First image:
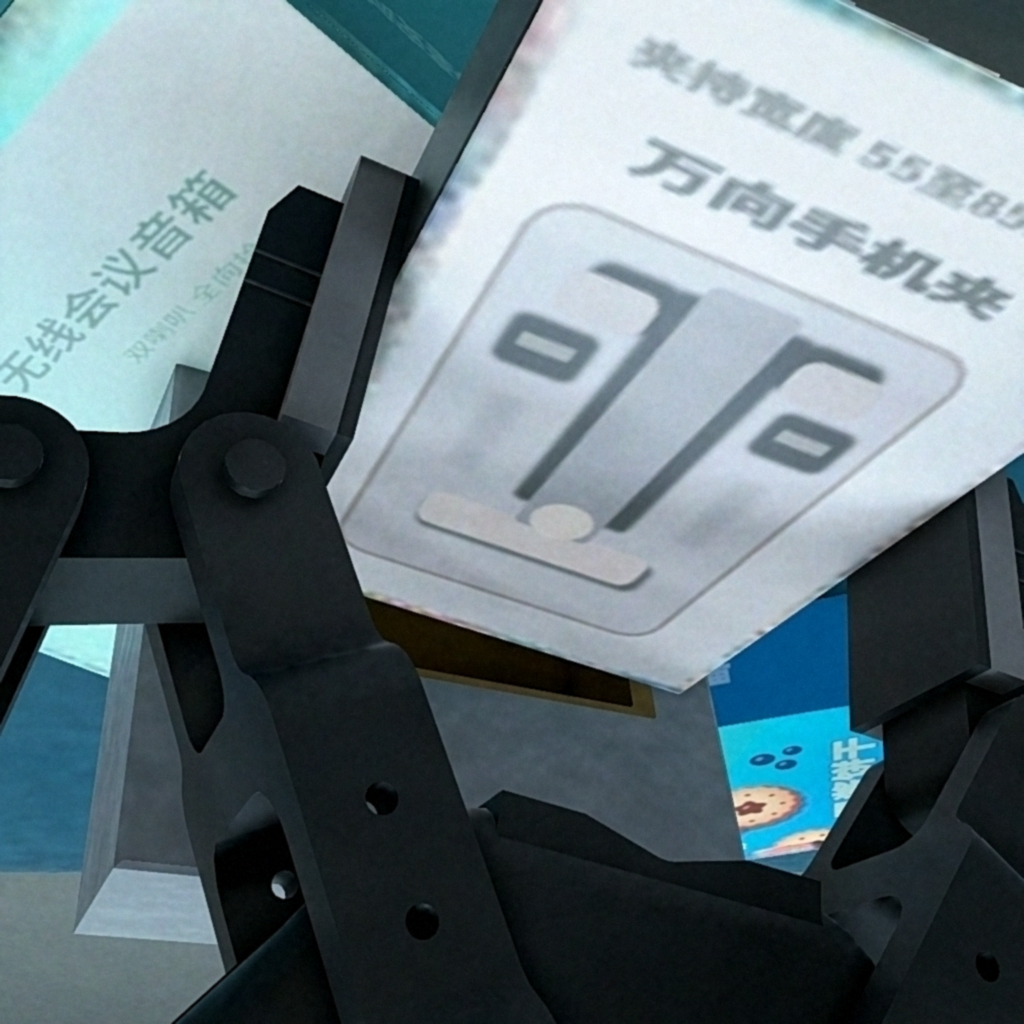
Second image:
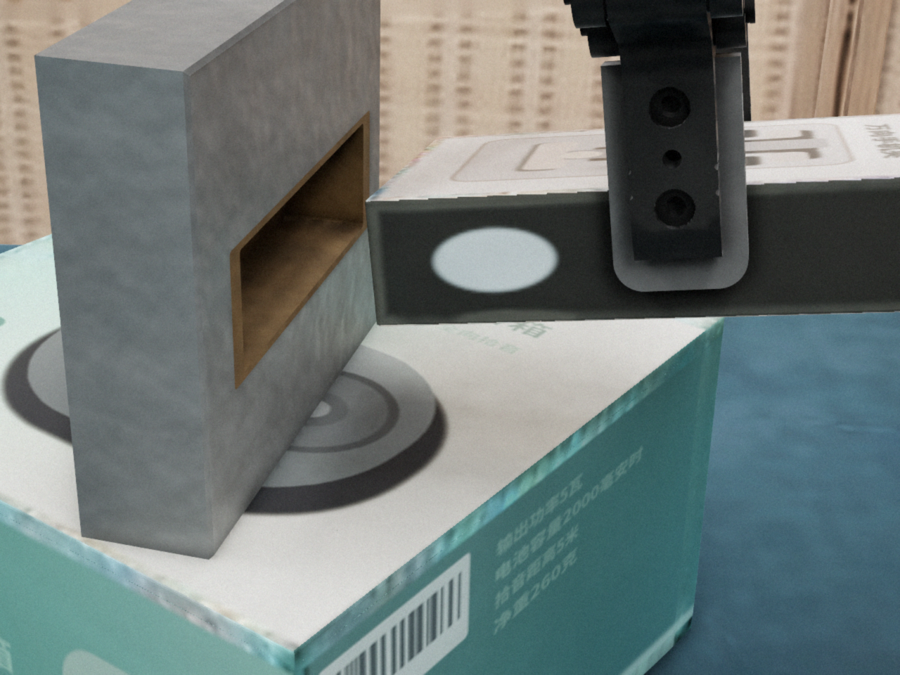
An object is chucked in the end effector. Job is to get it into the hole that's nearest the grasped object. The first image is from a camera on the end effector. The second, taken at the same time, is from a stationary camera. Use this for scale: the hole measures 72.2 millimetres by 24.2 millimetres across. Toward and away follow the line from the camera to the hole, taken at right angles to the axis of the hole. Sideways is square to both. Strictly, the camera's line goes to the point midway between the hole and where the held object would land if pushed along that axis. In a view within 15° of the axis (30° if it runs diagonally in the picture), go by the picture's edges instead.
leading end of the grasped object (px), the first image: [484, 567]
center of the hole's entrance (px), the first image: [444, 611]
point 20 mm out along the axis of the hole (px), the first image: [496, 546]
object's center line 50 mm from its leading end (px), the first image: [628, 387]
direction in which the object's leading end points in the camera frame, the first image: [-0.37, 0.48, 0.80]
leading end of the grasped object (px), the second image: [409, 222]
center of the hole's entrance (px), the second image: [308, 236]
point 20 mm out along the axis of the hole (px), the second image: [405, 249]
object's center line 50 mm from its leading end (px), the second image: [665, 210]
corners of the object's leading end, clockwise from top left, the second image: [363, 200], [436, 136], [445, 240], [376, 327]
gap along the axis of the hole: 20 mm
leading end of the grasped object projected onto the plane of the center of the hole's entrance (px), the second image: [312, 210]
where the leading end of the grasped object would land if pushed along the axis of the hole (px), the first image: [431, 632]
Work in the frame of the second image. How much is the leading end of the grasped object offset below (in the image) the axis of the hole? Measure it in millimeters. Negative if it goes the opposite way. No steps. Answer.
-5
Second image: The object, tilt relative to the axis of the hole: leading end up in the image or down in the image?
down
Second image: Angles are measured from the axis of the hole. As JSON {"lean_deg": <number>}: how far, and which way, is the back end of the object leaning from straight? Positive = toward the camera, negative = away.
{"lean_deg": -2}
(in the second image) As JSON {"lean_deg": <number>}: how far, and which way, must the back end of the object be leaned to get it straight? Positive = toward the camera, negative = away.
{"lean_deg": 2}
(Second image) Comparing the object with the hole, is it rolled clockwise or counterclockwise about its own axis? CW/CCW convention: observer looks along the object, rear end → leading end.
clockwise
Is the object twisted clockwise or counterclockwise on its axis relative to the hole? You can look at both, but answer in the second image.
clockwise
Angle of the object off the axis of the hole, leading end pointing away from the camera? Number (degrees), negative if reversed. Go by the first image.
10
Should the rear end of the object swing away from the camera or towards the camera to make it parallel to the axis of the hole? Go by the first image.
away
